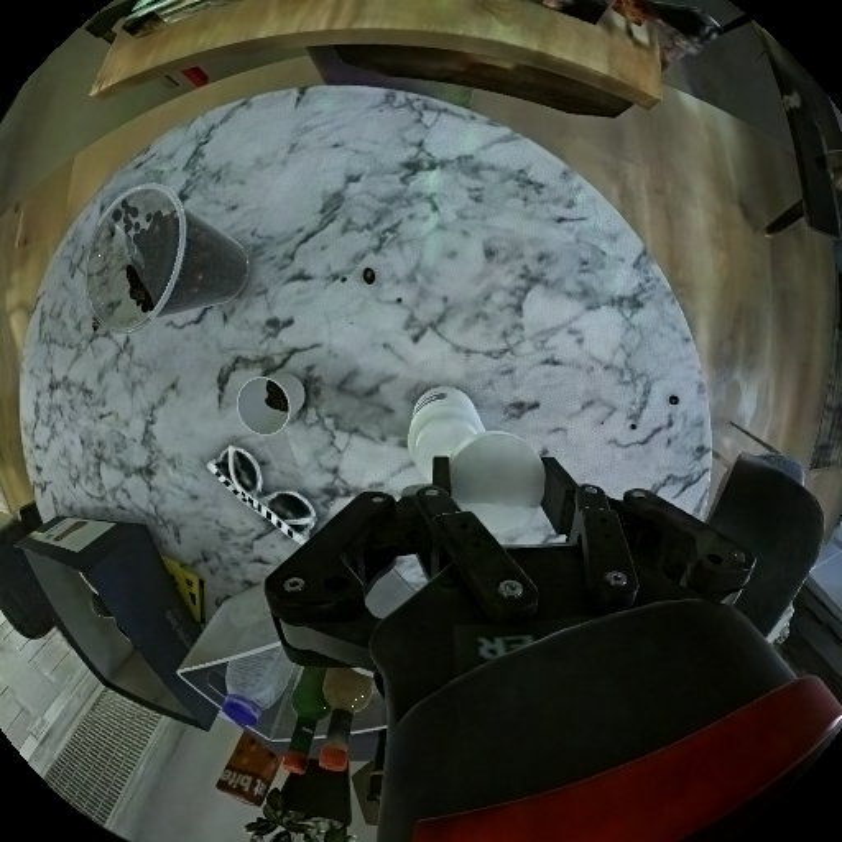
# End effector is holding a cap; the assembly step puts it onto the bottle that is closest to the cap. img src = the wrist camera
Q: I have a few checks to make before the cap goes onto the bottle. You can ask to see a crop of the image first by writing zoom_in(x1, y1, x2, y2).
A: zoom_in(350, 350, 600, 600)
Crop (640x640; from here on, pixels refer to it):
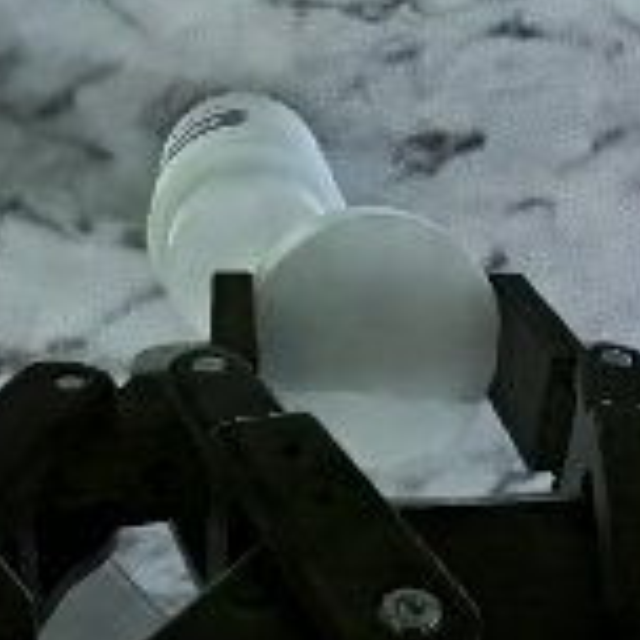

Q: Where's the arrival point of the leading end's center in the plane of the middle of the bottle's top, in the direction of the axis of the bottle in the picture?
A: [334, 250]

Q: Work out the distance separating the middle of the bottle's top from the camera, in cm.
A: 21.5 cm

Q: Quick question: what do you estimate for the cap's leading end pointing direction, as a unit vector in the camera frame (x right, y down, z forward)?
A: [0.03, -0.09, 1.00]

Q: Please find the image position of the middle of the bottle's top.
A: [252, 271]

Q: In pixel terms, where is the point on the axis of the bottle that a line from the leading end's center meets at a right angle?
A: [262, 353]

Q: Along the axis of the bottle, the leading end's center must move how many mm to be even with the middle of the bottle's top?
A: Hard to tell from this far: probably 32 to 55 mm. A closer look would help.

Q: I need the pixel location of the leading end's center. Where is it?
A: [363, 328]

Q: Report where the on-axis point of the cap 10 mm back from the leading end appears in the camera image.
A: [372, 342]

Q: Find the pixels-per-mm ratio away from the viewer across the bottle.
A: 4.0

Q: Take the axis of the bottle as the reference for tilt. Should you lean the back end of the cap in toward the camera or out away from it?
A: away

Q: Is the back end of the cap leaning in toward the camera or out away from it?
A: toward
